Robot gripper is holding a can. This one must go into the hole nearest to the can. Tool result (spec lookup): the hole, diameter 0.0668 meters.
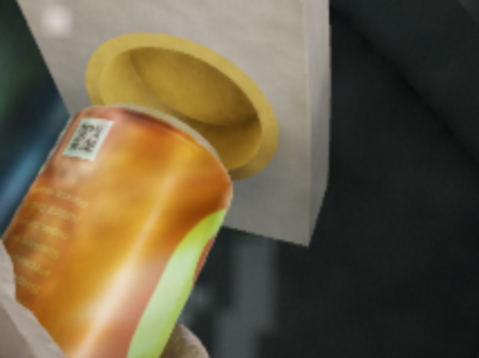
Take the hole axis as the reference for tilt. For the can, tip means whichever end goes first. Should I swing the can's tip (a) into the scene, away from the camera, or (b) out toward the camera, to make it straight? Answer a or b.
a
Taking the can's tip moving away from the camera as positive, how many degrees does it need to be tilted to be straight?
10.8°
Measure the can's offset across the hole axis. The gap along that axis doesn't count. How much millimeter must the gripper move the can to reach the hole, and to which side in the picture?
1.6 mm to the right
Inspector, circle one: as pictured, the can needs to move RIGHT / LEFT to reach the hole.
Right
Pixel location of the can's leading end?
(159, 141)
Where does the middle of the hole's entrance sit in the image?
(178, 114)
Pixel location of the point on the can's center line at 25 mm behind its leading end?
(130, 199)
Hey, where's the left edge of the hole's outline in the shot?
(101, 74)
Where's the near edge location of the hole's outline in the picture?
(205, 61)
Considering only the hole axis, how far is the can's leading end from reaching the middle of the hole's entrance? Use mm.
14.5 mm
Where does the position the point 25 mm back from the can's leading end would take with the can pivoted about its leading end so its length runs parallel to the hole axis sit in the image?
(130, 194)
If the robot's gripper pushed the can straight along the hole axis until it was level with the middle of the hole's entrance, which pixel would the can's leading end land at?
(174, 113)
